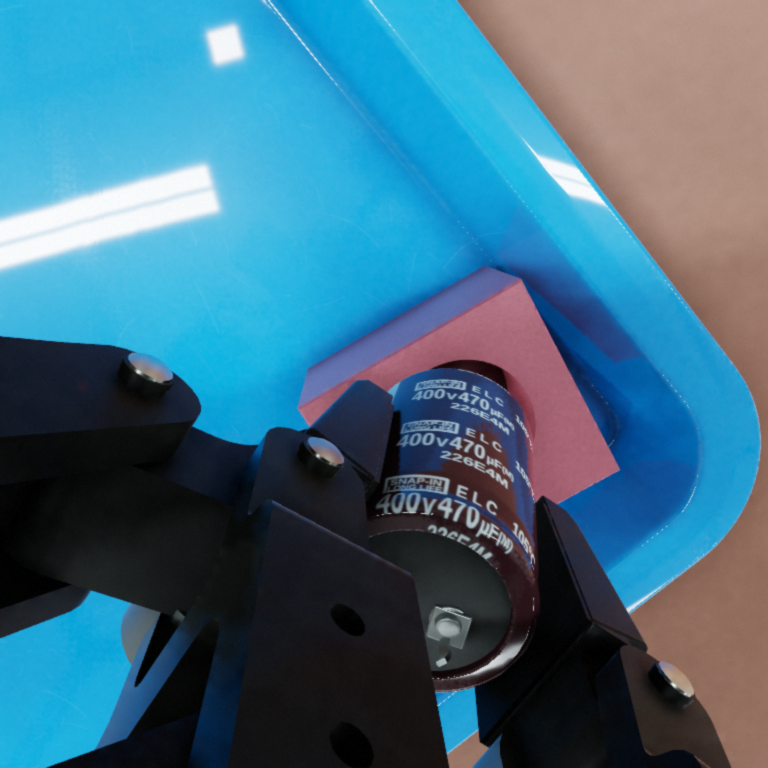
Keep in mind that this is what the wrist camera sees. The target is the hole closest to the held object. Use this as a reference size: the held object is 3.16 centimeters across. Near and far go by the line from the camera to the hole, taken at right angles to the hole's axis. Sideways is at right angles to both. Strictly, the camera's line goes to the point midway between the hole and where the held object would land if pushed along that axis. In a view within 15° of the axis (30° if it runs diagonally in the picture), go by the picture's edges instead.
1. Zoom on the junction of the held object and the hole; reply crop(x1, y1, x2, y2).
crop(230, 230, 690, 690)
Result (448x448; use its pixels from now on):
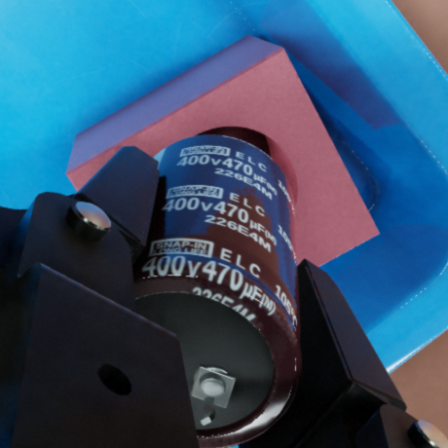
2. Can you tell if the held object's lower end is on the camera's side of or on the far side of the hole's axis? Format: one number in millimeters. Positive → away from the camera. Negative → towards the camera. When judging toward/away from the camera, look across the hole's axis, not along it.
-6.6
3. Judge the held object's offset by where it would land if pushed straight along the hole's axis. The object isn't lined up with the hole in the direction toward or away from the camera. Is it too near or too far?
Too near
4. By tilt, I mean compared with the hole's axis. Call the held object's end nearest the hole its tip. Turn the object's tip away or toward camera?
away
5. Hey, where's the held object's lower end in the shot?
[213, 205]
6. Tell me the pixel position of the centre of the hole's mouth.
[228, 195]
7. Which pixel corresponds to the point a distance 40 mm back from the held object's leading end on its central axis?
[188, 337]
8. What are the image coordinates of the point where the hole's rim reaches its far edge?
[256, 253]
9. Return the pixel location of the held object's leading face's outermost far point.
[246, 268]
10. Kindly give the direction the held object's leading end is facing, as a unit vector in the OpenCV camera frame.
[0.18, -0.40, 0.90]
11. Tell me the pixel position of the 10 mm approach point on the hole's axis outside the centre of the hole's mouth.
[235, 209]
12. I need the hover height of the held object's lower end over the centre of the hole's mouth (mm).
19.5 mm
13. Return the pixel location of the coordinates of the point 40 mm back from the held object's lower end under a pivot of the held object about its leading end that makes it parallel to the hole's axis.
[255, 298]
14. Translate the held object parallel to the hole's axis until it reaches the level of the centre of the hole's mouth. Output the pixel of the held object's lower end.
[201, 177]
